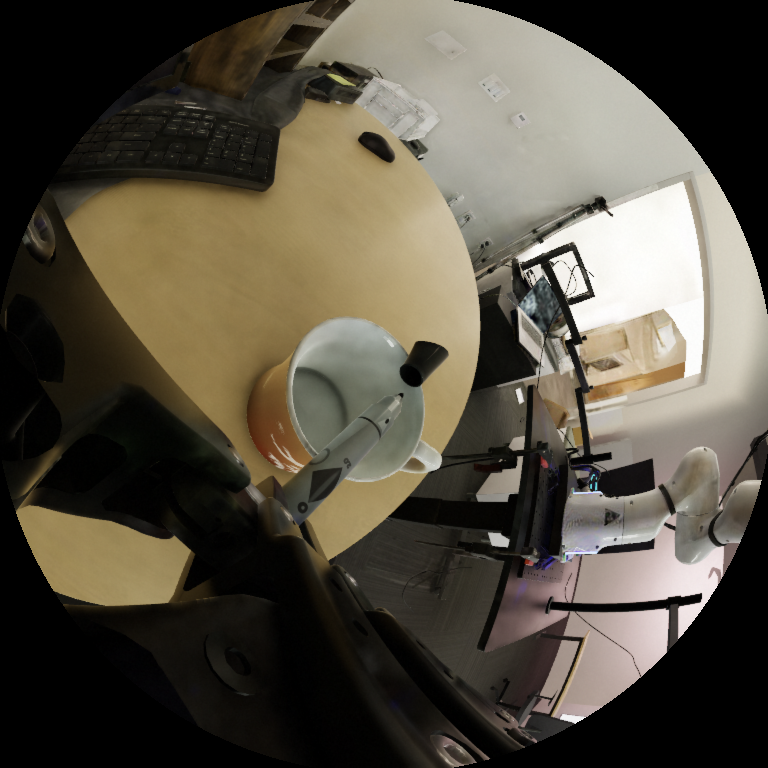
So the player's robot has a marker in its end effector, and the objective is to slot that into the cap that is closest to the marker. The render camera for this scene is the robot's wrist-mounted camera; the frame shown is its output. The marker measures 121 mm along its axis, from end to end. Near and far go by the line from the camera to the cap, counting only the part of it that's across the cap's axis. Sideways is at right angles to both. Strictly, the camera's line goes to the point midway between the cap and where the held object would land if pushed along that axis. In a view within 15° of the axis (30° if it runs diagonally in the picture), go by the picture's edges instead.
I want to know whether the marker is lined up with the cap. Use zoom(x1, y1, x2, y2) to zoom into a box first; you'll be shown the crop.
zoom(350, 330, 450, 430)
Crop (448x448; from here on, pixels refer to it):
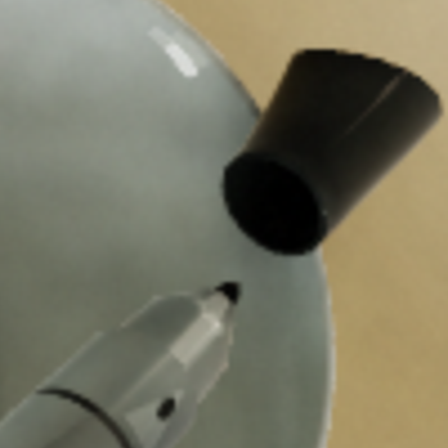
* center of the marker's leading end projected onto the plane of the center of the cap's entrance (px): (281, 238)
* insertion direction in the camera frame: [0.56, -0.51, 0.65]
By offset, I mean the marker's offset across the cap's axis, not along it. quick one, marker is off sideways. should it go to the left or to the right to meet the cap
to the left
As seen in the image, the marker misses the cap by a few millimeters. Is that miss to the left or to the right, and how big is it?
To the right, 3.8 mm
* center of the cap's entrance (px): (273, 205)
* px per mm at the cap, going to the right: 7.6
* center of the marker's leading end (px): (239, 281)
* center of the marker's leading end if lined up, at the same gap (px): (231, 247)
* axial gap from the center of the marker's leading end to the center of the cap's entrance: 10.6 mm
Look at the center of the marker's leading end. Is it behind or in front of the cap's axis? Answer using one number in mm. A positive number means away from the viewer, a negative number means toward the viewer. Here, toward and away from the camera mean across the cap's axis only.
+3.4
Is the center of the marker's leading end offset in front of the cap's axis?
no
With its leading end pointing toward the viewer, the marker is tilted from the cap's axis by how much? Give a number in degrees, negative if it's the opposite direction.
-6
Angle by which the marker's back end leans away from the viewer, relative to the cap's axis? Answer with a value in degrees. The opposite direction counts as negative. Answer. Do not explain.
-6
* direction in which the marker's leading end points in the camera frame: [0.52, -0.46, 0.72]
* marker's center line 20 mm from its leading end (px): (158, 365)
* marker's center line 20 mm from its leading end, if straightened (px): (151, 373)
